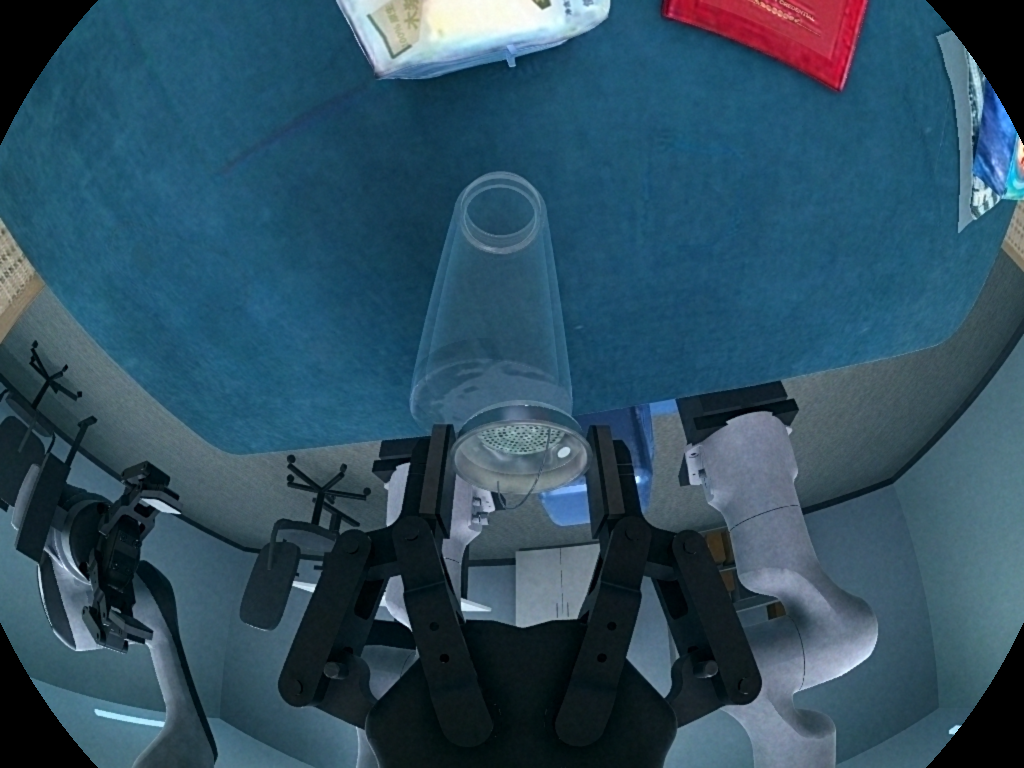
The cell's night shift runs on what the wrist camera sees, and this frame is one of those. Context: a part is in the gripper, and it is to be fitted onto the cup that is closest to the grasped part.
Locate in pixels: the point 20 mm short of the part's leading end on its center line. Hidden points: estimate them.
(521, 476)

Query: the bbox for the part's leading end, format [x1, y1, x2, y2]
[468, 396, 572, 456]

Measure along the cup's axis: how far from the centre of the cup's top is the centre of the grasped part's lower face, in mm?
9.6 mm

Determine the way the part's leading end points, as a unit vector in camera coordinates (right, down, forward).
[0.00, -0.75, 0.67]

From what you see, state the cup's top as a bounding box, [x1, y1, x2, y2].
[408, 358, 572, 453]

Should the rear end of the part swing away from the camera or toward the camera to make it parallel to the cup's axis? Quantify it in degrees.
Away, 3.0 degrees

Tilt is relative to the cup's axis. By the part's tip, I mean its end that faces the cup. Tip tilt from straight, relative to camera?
3.0° away from the camera.

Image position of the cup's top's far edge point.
(492, 453)

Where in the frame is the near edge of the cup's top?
(488, 358)

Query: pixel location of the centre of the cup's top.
(490, 414)

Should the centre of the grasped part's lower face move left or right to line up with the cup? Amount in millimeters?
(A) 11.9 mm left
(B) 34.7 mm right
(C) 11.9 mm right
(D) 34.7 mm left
A

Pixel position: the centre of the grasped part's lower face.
(520, 429)

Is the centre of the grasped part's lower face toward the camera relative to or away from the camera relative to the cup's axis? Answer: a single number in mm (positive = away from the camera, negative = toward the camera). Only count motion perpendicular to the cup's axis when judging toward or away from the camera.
-3.9

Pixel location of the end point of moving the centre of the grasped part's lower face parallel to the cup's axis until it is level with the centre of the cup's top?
(520, 409)
